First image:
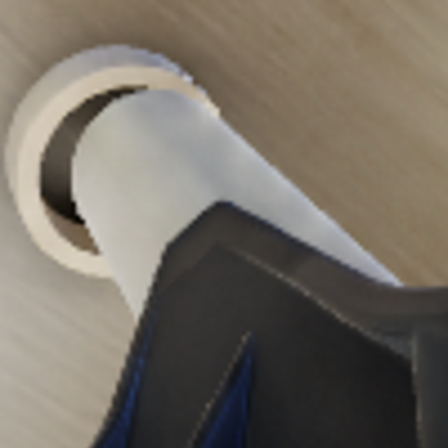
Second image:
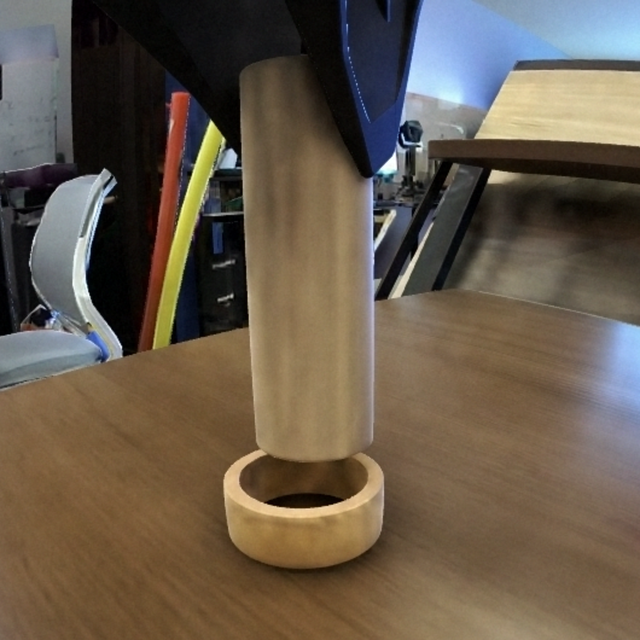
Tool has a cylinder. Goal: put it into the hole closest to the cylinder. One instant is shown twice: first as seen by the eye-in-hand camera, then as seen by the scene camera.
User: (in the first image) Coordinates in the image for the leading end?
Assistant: (151, 168)

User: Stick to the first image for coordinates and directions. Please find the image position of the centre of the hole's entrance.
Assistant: (126, 171)

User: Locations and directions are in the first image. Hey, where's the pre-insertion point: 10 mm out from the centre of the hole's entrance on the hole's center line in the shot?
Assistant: (139, 191)

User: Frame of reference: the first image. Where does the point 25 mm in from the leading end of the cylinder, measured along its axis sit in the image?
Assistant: (187, 216)

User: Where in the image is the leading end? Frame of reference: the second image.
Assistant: (314, 439)

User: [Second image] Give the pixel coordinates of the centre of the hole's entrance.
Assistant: (303, 474)

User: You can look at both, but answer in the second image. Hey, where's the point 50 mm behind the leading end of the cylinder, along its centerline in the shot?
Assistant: (308, 236)

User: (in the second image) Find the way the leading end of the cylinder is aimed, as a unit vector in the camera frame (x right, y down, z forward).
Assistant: [0.03, 0.91, 0.41]

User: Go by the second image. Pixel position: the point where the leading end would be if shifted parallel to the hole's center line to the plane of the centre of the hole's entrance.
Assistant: (315, 469)

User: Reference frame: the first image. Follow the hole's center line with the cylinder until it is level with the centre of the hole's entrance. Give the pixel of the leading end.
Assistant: (140, 153)

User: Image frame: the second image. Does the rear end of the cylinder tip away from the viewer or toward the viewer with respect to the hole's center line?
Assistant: away

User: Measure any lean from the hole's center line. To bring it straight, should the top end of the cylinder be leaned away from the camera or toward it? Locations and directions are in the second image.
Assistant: Lean it 2.6 degrees toward the camera.

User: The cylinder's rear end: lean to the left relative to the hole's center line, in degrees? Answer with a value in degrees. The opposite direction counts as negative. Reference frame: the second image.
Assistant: 0.5

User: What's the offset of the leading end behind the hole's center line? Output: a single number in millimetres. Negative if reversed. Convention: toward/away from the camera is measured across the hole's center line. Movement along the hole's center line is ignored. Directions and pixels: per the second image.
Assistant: 2.9

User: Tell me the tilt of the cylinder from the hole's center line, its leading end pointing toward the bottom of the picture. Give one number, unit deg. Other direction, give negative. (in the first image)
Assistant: 2.5

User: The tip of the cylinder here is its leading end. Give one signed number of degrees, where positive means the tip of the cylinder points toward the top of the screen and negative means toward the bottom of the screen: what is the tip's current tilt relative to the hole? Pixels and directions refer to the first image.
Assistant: -2.5
